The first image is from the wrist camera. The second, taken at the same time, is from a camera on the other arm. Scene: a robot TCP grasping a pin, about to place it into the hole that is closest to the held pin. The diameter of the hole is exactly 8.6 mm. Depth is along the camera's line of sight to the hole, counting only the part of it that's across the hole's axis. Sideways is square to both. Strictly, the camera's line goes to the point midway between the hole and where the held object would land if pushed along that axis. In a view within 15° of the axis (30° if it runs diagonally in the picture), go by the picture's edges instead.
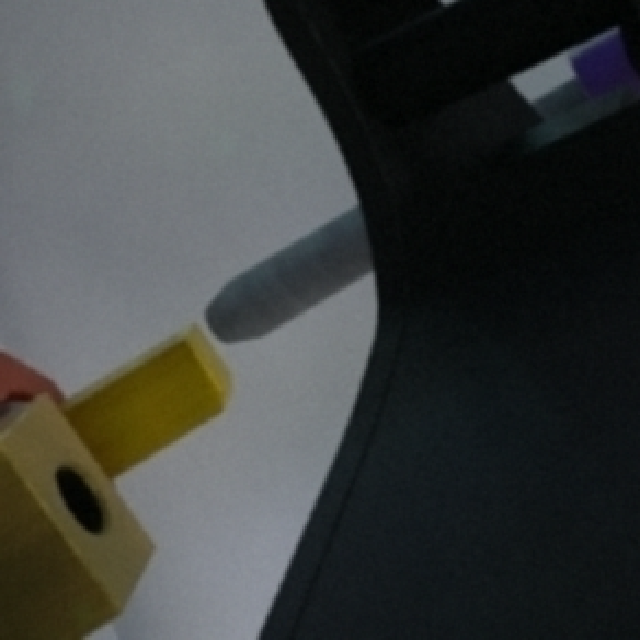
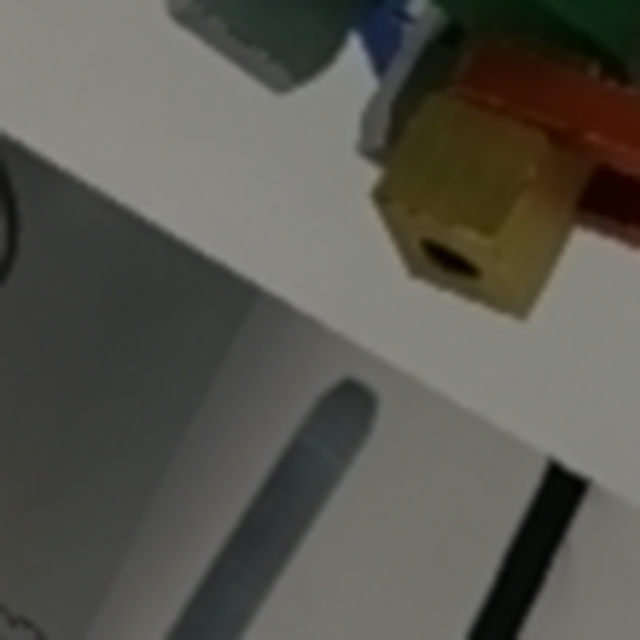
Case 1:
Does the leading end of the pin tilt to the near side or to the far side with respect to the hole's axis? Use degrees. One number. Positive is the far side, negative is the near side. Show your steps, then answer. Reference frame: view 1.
If it were straight, the pin would be seen about 77° from end-on
It's seen about 70° from end-on
Its back end leans 77 - 70 = 7° to the near side, so its leading end points to the far side
Answer: 7
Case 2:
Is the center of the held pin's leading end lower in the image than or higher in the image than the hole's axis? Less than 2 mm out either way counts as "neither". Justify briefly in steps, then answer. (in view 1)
Leading end at (216, 326), hole at (82, 498)
Gap along the axis ≈ 21.6 mm
Pushed straight in, it lands at (40, 432)
Its miss has a component of 78.0 px toward the top of the picture
Scale that way ≈ 8.59 px/mm
Offset = 78.0 / 8.59 = 9.1 mm
Answer: higher
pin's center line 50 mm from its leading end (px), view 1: (579, 110)
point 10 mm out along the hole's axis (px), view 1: (164, 447)
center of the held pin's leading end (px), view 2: (363, 386)
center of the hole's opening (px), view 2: (448, 260)
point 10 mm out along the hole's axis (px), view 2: (413, 328)
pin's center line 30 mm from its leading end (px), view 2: (227, 598)
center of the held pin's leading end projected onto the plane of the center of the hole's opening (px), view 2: (443, 232)
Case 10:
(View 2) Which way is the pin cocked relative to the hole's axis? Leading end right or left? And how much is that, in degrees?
right, 7°
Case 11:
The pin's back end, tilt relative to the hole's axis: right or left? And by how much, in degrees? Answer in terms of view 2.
left, 7°
